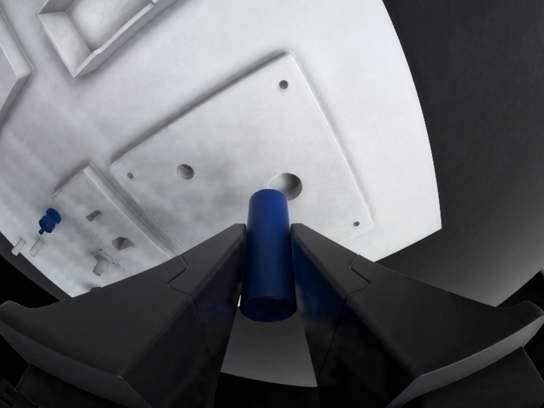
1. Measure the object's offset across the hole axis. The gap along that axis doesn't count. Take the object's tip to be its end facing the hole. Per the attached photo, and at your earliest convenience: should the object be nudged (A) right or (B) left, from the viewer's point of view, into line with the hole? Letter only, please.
A
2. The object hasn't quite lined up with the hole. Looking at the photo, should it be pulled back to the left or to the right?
It should be pulled back to the right.
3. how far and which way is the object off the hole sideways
8 mm left
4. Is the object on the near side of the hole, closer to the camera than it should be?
Yes
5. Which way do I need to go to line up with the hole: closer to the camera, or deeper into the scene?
Deeper into the scene.
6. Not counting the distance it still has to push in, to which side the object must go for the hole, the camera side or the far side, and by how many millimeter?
To the far side, 8 mm.
